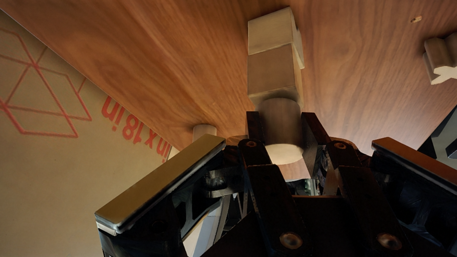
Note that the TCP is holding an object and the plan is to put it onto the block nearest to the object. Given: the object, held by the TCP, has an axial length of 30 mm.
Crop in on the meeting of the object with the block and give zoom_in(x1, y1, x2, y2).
zoom_in(220, 60, 340, 180)
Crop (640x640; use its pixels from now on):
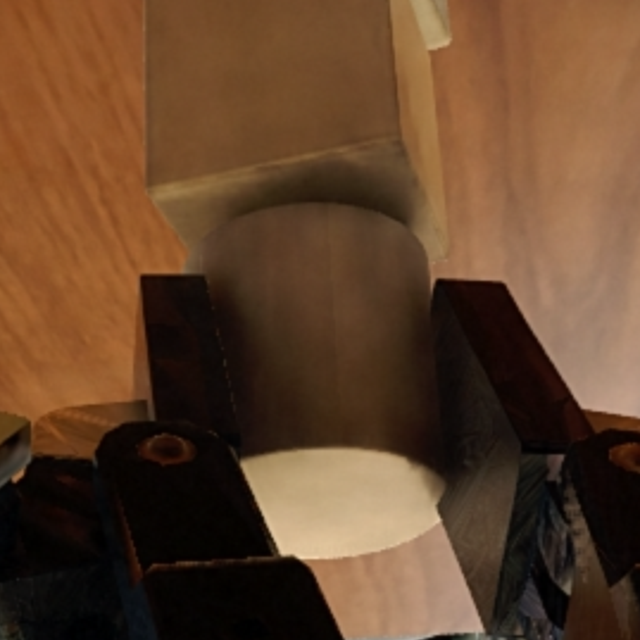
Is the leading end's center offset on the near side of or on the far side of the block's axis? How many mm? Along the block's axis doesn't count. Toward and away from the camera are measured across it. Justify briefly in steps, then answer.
Leading end at (303,272), block at (303,228)
Gap along the axis ≈ 3.7 mm
Pushed straight on, it lands at (302,244)
Its miss has a component of 15.9 px to the far side
Scale that way ≈ 4.16 px/mm
Offset = 15.9 / 4.16 = 3.8 mm
Answer: 3.8 mm to the far side
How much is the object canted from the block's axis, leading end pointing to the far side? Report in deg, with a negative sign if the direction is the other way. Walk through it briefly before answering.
Leading end at (303,272)
30 mm back along its center line: (318,506)
If it were straight, that would be at (319,517)
The difference has a component of 8.9 px to the near side
At about 3.03 px/mm, that's 8.9 / 3.03 = 2.9 mm
Its back end leans asin(2.9 / 30) = 6° that way, so its leading end points to the far side
Answer: 6
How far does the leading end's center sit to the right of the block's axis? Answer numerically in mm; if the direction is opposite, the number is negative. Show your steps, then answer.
Leading end at (303,272), block at (303,228)
Gap along the axis ≈ 3.7 mm
Pushed straight on, it lands at (302,244)
Its miss has a component of 2.3 px left
Scale that way ≈ 8.71 px/mm
Offset = 2.3 / 8.71 = 0.3 mm
Answer: -0.3
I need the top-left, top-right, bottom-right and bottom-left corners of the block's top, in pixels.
(141,192), (402,138), (453,262), (222,303)
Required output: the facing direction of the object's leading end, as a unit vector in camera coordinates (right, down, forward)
[0.03, -0.87, 0.50]
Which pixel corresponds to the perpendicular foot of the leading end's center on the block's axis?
(305,256)
